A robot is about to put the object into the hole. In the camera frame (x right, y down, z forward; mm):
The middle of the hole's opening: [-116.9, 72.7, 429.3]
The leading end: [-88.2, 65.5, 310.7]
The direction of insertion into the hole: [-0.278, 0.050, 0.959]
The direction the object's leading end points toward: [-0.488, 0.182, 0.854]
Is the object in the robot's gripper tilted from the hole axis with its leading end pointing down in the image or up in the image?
Down

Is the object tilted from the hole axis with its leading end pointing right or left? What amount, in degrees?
Left, 13°

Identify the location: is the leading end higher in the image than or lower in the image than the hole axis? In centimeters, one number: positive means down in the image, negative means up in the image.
-0.10

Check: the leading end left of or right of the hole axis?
Left
